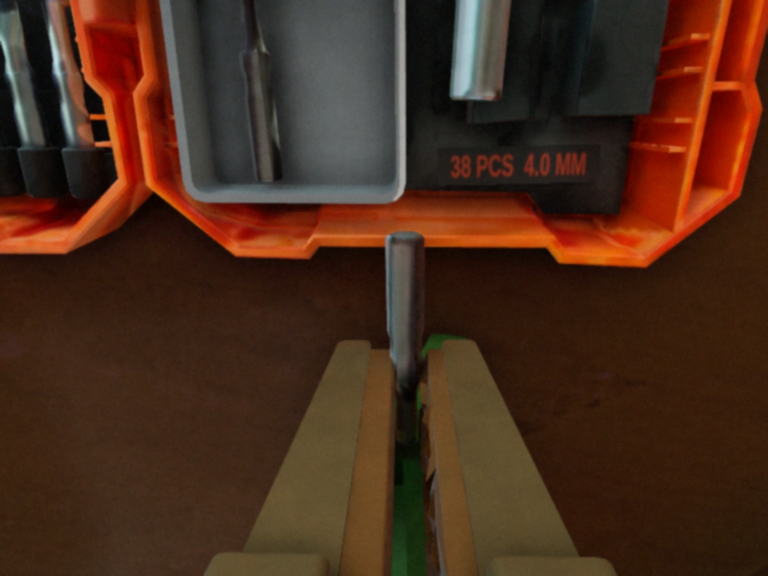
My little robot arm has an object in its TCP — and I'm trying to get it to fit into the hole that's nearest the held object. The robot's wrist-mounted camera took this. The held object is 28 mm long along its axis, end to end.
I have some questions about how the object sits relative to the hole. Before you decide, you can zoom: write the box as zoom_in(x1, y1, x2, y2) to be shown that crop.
zoom_in(190, 170, 570, 550)
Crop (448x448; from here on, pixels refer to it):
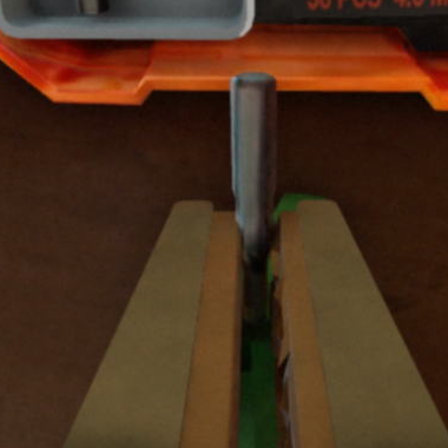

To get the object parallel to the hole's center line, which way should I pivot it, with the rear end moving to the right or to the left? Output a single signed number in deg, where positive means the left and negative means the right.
0.6

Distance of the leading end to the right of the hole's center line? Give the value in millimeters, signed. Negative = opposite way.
2.2

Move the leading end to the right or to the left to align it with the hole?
left

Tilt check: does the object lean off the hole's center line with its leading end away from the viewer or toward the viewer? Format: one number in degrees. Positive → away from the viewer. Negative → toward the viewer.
-0.3

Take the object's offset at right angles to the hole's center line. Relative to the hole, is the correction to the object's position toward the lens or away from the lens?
Toward the lens

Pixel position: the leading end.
(255, 319)

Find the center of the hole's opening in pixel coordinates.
(237, 354)

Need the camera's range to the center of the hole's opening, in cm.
6.6 cm

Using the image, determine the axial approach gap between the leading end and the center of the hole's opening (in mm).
2.4

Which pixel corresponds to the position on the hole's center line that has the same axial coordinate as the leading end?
(236, 336)

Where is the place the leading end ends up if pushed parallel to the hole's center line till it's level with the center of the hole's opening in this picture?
(256, 336)
